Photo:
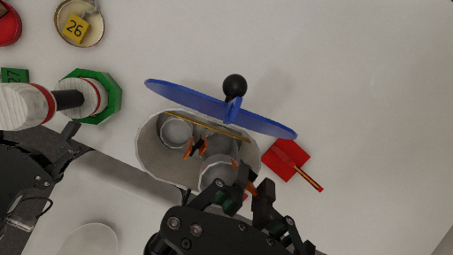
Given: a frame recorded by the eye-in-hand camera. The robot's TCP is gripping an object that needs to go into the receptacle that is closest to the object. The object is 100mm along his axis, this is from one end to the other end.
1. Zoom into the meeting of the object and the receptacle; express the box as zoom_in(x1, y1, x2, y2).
zoom_in(140, 75, 320, 255)
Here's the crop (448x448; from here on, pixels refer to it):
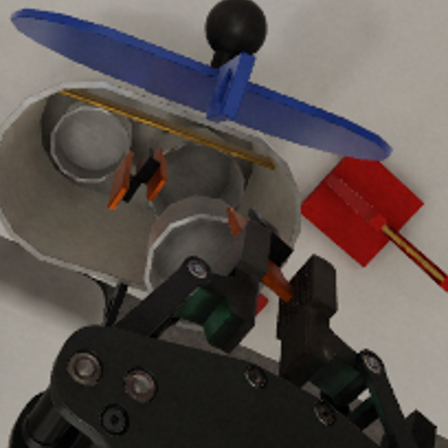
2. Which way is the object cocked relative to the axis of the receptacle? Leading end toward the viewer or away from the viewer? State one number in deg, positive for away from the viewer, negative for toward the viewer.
7.4
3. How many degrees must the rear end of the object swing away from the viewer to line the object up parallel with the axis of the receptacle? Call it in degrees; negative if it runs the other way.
7.4
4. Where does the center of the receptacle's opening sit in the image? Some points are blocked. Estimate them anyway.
(195, 189)
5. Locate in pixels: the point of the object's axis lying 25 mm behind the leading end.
(202, 264)
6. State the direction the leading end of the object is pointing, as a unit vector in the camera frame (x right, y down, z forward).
[-0.08, -0.08, 0.99]
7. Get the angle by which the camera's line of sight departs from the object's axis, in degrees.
16.3
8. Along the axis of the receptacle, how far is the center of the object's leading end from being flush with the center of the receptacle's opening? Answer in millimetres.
Hard to tell from this far: probably 53 to 88 mm. A closer look would settle it.
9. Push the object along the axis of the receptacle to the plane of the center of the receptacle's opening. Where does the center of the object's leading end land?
(187, 190)
